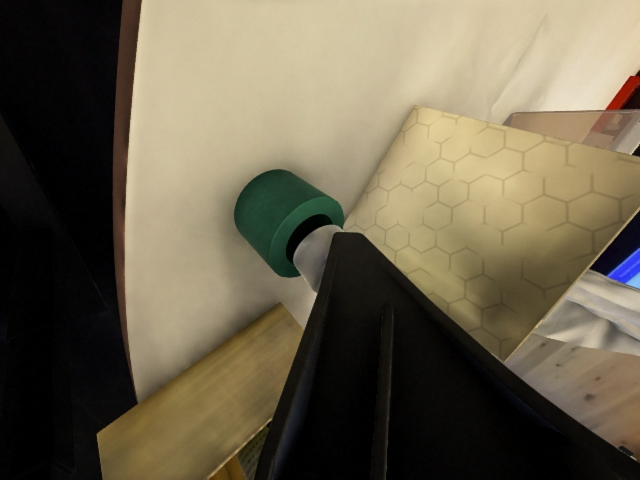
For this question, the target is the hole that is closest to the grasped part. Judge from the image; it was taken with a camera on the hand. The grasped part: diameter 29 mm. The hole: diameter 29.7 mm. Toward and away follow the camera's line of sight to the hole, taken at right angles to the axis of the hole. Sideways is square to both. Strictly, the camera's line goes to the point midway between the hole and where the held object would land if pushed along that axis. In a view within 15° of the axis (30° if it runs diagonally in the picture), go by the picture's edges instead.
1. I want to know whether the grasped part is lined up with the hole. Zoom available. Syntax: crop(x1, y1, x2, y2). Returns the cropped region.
crop(280, 170, 390, 280)
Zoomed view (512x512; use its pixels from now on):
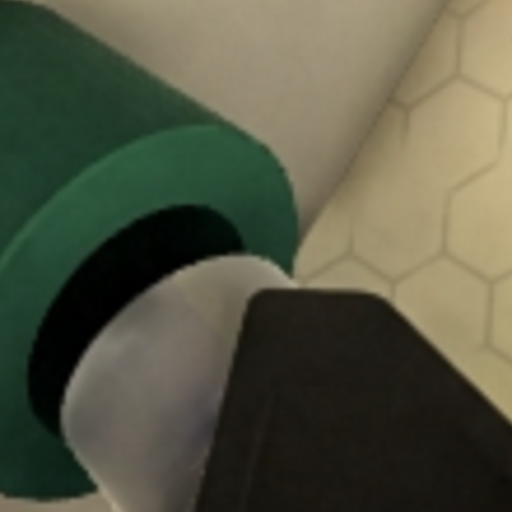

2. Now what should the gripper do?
Tilt the grasped part's tail end 8° toward the top of the picture, pivoting on its leading end. Move the grasped part 2 mm to the near side. Then slide it straight in.

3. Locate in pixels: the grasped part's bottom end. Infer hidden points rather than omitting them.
(178, 361)

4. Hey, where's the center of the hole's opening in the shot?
(143, 328)

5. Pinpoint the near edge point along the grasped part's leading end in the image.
(116, 309)

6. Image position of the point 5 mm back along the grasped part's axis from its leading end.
(205, 392)

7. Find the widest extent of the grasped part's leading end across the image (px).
274

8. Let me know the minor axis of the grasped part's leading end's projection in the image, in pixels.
144

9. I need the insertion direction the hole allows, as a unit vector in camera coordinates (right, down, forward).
[-0.64, -0.52, 0.56]

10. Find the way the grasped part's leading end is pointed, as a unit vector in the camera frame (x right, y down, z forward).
[-0.56, -0.63, 0.54]

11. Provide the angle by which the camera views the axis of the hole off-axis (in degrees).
54

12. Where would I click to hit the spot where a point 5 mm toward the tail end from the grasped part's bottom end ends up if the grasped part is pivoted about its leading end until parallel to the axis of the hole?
(209, 387)

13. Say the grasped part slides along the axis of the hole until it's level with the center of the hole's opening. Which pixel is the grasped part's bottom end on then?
(150, 337)
